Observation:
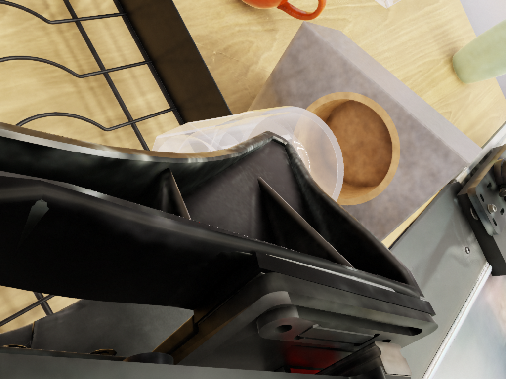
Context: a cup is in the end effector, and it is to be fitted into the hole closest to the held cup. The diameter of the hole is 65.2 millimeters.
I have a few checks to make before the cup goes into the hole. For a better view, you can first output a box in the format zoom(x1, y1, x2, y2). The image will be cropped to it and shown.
zoom(180, 40, 440, 300)
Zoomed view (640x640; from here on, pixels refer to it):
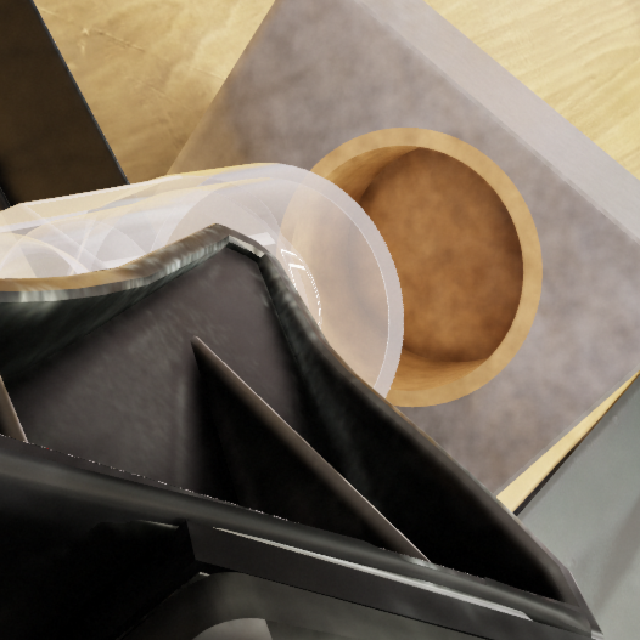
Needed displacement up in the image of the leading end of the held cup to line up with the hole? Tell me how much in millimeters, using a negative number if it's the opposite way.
0.0
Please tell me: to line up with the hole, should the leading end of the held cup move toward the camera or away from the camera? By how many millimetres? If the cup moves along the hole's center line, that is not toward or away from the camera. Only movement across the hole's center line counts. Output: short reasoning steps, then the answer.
Leading end at x=261, y=316, hole at x=397, y=271
Gap along the axis ≈ 66.4 mm
Pushed straight in, it lands at x=388, y=274
Its miss has a component of 9.9 px away from the camera
Scale that way ≈ 3.52 px/mm
Offset = 9.9 / 3.52 = 2.8 mm
So: Toward, 2.8 mm
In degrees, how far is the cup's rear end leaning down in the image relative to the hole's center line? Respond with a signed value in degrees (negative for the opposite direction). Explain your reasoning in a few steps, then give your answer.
Leading end at x=261, y=316
10 mm back along its center line: x=235, y=321
If it were straight, that would be at x=236, y=325
The difference has a component of 3.7 px up in the image
At about 4.89 px/mm, that's 3.7 / 4.89 = 0.8 mm
Its rear end leans asin(0.8 / 10) = 5° that way, so its leading end points down in the image
So: -5
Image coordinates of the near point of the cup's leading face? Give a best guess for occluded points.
x=397, y=271
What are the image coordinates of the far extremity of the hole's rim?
x=296, y=305
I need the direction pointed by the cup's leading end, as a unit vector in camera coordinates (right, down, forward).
[0.58, -0.13, 0.80]
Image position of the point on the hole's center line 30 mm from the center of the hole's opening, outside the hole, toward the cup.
x=348, y=288
